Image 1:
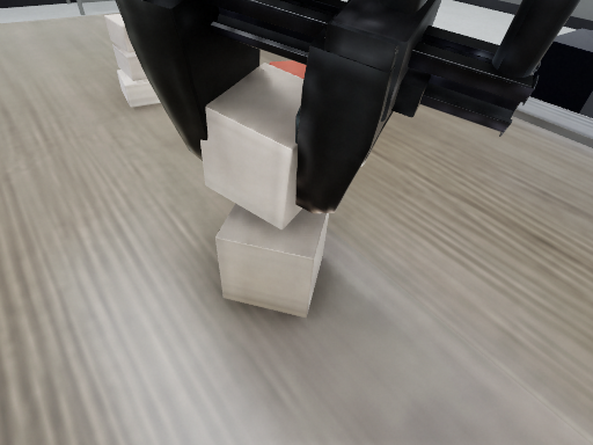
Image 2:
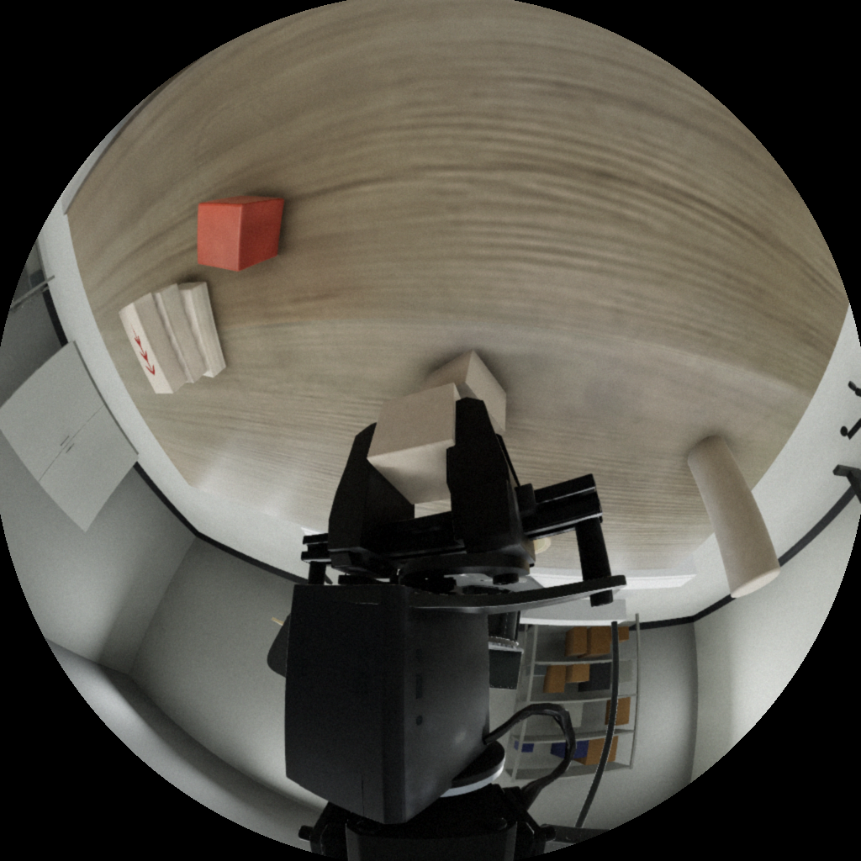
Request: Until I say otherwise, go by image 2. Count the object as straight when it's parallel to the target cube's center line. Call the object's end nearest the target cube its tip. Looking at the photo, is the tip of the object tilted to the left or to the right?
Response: To the left.

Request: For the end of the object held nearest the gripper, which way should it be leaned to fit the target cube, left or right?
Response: left

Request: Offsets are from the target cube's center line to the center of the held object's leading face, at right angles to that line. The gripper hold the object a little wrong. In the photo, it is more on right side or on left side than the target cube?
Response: Left side

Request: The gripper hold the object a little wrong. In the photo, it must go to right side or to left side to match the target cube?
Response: Right side

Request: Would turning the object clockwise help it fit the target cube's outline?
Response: No.

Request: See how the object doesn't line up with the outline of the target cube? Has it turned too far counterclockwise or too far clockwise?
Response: clockwise

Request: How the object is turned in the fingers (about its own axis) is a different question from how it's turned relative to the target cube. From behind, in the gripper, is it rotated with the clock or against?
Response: with

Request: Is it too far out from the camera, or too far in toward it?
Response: Too far in toward the camera, 2.1 mm.

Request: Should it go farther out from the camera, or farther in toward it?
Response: Farther out from the camera, 2.1 mm.
